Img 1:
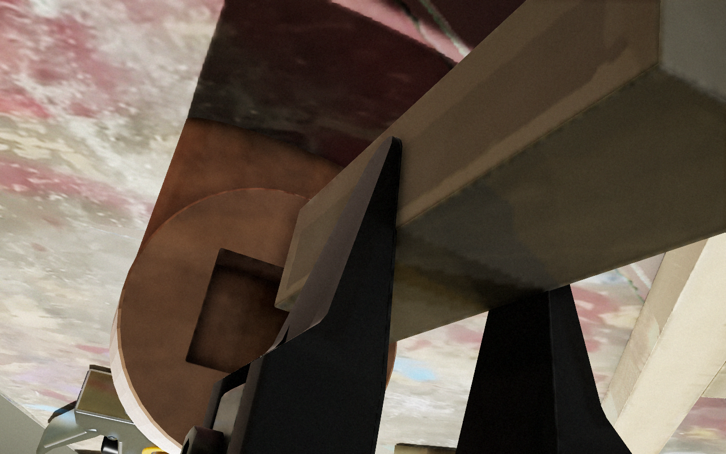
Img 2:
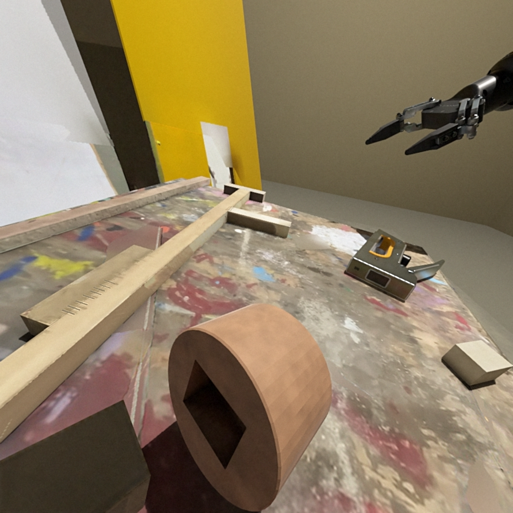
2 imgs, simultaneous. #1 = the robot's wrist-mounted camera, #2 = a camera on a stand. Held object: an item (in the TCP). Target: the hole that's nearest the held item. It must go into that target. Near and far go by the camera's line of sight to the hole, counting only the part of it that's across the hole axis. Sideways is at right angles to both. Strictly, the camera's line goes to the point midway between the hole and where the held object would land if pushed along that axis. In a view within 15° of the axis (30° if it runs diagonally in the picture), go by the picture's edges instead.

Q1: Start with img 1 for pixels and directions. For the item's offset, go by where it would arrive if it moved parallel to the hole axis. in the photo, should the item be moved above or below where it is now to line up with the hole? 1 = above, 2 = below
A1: 2
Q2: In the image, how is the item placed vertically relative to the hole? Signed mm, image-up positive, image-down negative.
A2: +5.4 mm
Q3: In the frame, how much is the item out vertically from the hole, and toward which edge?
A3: 5.4 mm, toward the top edge
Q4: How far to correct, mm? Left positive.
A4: 8.5 mm
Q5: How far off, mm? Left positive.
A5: -8.5 mm
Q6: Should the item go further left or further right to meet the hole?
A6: left
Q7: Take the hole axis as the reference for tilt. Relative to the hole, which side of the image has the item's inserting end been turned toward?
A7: Left
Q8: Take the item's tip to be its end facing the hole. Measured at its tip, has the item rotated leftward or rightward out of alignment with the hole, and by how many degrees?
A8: Leftward, 3°
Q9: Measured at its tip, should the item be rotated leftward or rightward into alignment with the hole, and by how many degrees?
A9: Rightward, 3°
